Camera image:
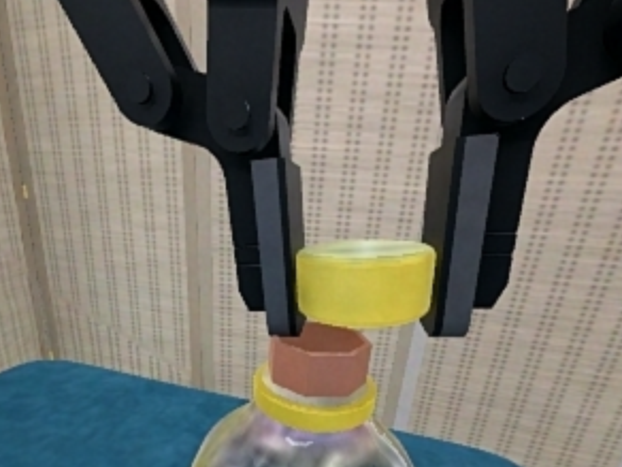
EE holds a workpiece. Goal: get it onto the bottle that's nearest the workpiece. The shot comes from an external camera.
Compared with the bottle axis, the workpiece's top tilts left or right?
left
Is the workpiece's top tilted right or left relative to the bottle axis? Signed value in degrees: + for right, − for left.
-6
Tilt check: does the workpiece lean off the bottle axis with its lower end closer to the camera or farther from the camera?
farther
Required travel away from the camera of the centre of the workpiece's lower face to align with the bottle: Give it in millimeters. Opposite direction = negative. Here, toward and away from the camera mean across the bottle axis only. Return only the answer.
-3.5
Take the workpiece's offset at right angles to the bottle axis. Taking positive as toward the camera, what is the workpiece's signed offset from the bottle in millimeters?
-3.5 mm
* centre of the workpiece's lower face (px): (360, 307)
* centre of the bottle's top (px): (319, 336)
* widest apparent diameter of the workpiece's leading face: 131 px
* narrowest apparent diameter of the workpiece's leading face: 39 px
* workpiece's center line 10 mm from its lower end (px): (362, 264)
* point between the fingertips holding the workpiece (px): (361, 298)
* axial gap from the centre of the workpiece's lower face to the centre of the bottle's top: 7.1 mm
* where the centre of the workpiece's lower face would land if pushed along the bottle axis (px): (356, 336)
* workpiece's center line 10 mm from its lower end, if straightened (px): (367, 264)
